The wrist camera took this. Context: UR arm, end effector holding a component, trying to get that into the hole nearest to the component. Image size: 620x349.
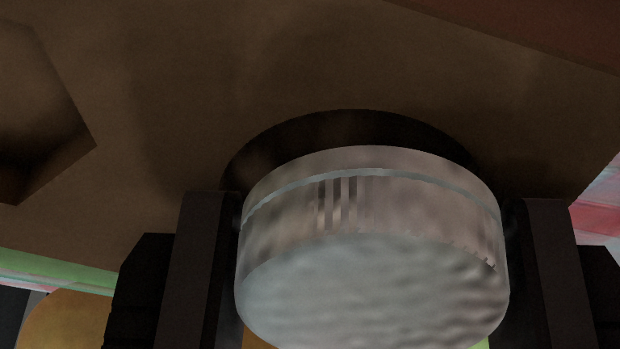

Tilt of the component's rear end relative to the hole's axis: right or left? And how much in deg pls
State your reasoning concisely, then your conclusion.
Leading end at (368, 227)
10 mm back along its center line: (369, 291)
If it were straight, that would be at (370, 286)
The difference has a component of 1.2 px left
At about 7.72 px/mm, that's 1.2 / 7.72 = 0.2 mm
Its rear end leans asin(0.2 / 10) = 1° that way, so its leading end points right
Final answer: Left, 1°
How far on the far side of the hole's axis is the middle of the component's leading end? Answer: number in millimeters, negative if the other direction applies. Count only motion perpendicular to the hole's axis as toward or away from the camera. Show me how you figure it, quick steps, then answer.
Leading end at (368, 227), hole at (351, 211)
Gap along the axis ≈ 3.5 mm
Pushed straight in, it lands at (368, 208)
Its miss has a component of 2.6 px closer to the camera
Scale that way ≈ 4.66 px/mm
Offset = 2.6 / 4.66 = 0.6 mm
Final answer: -0.6
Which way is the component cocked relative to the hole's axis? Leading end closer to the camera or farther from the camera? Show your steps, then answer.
Leading end at (368, 227)
10 mm back along its center line: (369, 291)
If it were straight, that would be at (370, 286)
The difference has a component of 4.8 px farther from the camera
At about 4.52 px/mm, that's 4.8 / 4.52 = 1.1 mm
Its rear end leans asin(1.1 / 10) = 6° that way, so its leading end points closer to the camera
Final answer: Closer
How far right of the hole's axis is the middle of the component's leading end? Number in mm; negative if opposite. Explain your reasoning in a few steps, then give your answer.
Leading end at (368, 227), hole at (351, 211)
Gap along the axis ≈ 3.5 mm
Pushed straight in, it lands at (368, 208)
Its miss has a component of 17.1 px right
Scale that way ≈ 7.03 px/mm
Offset = 17.1 / 7.03 = 2.4 mm
Final answer: 2.4
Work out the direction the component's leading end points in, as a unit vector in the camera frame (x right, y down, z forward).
[0.04, -0.79, 0.62]
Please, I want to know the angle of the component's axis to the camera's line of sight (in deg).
56°
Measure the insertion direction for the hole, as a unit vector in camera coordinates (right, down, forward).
[0.03, -0.72, 0.70]
